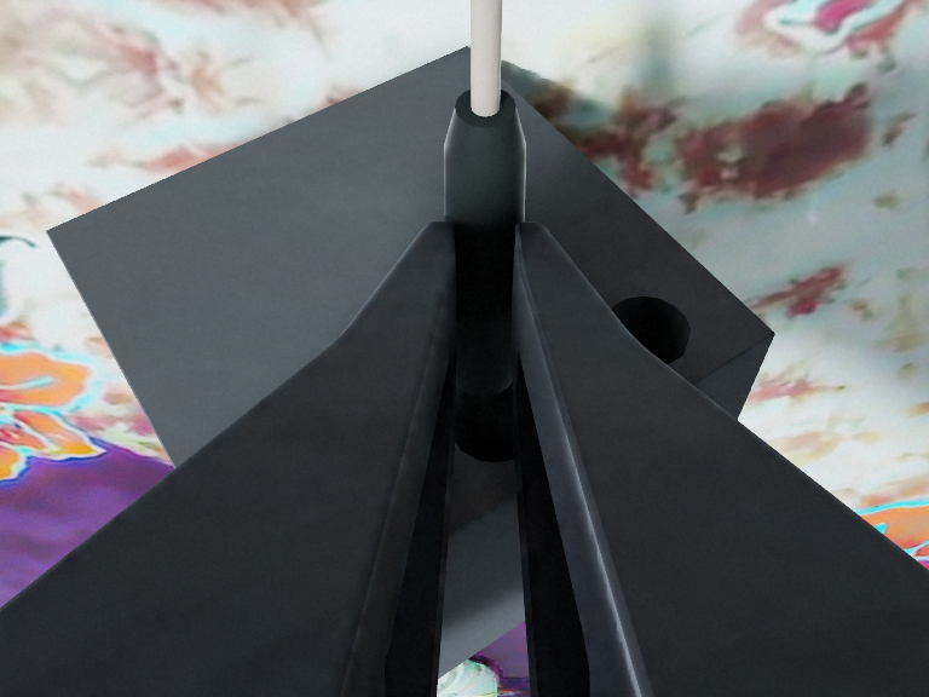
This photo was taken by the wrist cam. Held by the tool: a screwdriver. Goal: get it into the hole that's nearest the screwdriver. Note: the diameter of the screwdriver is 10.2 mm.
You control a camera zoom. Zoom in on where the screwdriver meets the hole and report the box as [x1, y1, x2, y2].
[260, 160, 640, 540]
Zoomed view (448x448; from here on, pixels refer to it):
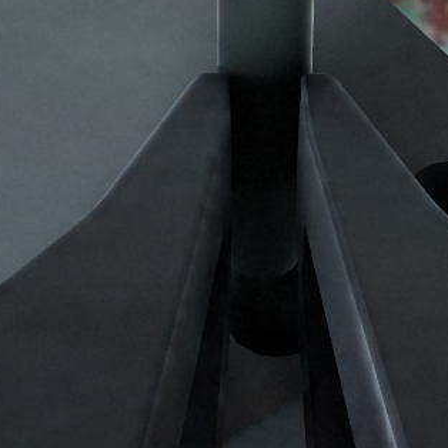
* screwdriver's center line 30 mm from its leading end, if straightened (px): (261, 84)
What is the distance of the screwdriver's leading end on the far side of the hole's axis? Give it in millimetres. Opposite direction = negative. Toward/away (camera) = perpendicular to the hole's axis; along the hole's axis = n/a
6.3
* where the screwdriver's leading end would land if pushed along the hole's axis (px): (262, 263)
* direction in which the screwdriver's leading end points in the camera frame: [0.01, 0.56, 0.83]
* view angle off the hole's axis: 30 deg
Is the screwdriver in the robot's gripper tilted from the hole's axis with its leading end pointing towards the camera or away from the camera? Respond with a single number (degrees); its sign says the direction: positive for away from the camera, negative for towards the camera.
1
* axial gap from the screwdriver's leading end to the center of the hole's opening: 2.2 mm
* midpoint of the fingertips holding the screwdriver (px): (264, 124)
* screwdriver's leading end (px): (262, 253)
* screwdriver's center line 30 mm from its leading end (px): (264, 89)
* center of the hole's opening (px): (276, 308)
